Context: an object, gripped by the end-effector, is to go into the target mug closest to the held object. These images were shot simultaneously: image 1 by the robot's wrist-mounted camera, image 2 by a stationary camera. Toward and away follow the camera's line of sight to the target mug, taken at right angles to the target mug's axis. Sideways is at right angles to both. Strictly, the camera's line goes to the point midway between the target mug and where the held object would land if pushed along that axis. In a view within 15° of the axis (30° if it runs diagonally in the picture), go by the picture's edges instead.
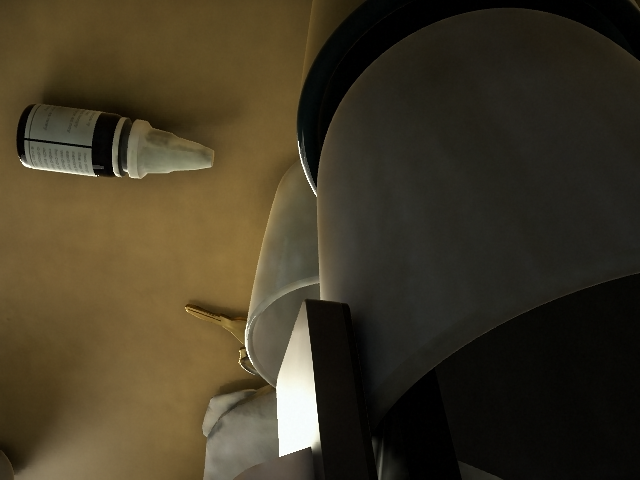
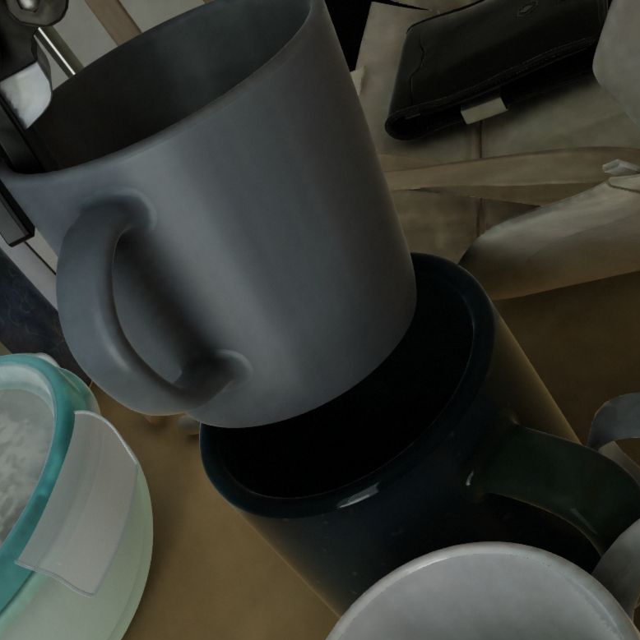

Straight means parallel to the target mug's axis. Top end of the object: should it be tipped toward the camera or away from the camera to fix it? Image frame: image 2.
toward
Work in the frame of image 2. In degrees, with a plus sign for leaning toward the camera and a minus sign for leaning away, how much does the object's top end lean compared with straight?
-2.6°
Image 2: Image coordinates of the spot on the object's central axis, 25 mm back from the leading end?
(253, 266)
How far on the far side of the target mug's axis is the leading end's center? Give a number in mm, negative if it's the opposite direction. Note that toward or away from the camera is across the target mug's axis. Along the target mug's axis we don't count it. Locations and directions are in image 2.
5.4
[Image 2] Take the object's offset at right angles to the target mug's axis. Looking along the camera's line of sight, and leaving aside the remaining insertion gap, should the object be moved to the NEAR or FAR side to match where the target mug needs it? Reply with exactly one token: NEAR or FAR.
NEAR
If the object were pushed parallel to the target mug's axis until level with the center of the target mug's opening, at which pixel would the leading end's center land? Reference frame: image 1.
(469, 123)
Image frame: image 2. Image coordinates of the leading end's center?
(290, 335)
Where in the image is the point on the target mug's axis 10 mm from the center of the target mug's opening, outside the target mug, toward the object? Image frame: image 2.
(315, 348)
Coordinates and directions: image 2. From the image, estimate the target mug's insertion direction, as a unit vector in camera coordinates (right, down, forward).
[0.55, 0.65, 0.53]
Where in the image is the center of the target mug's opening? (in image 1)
(477, 142)
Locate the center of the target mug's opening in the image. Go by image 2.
(332, 370)
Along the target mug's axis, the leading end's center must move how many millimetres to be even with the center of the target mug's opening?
14.9 mm
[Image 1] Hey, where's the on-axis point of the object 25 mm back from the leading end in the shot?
(506, 222)
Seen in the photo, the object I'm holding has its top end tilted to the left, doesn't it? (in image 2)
No
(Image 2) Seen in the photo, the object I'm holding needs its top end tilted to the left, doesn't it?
Yes
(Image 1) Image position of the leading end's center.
(475, 157)
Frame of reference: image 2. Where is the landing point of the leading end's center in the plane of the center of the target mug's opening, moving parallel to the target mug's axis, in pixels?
(317, 368)
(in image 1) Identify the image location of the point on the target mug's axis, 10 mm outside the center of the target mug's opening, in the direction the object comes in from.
(481, 165)
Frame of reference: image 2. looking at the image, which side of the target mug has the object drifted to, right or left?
left
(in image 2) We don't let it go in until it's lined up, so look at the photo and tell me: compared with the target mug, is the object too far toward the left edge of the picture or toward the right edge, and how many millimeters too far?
Toward the left edge, 3.2 mm
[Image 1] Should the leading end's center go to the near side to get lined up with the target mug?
no
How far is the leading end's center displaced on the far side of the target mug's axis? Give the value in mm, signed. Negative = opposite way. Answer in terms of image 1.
-6.2
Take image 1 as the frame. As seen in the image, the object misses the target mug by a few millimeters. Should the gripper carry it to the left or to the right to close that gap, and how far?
To the right, 1.0 mm
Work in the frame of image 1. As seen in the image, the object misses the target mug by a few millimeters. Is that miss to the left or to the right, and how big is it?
To the left, 1.0 mm
